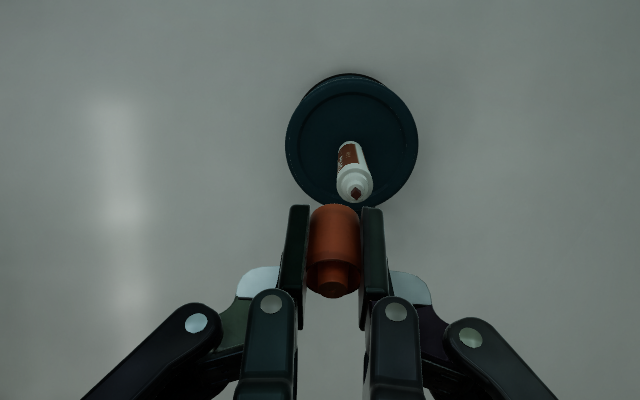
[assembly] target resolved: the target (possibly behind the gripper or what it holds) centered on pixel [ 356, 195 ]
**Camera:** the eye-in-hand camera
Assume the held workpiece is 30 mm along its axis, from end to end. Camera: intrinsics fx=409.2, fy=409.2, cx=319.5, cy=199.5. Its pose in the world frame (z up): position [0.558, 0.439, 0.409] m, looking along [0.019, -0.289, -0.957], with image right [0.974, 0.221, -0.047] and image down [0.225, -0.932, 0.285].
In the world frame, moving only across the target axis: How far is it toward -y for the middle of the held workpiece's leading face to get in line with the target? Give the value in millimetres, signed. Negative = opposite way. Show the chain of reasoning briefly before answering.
Move to the right ≈ 9.2 mm, along [0.96, 0.28, 0.00]
Move away from the viewer ≈ 0.6 mm, along [0.28, -0.96, 0.00]
y: 9.2 × 0.28 + 0.6 × -0.96 = 2.0 mm
Answer: -2.0
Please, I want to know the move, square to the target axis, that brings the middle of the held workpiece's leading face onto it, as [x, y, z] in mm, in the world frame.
[8.9, 2.0, 0.0]
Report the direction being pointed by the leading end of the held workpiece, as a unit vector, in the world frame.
[-0.09, 0.42, -0.90]
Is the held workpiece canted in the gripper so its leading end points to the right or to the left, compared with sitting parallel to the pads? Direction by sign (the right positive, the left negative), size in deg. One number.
-1
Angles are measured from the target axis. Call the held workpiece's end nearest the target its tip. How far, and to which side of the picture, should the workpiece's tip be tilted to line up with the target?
2° to the left
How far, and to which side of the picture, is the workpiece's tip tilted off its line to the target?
2° to the right
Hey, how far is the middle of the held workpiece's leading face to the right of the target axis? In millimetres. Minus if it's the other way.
-9.2
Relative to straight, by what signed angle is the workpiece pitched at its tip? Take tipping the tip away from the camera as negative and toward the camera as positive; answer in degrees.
+26°
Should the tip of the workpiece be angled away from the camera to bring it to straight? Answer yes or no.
yes
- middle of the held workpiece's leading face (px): (334, 221)
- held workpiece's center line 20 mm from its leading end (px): (333, 264)
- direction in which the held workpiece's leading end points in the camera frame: [0.05, -0.67, 0.74]
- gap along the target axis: 34.8 mm
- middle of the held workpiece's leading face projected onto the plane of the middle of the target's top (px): (335, 195)
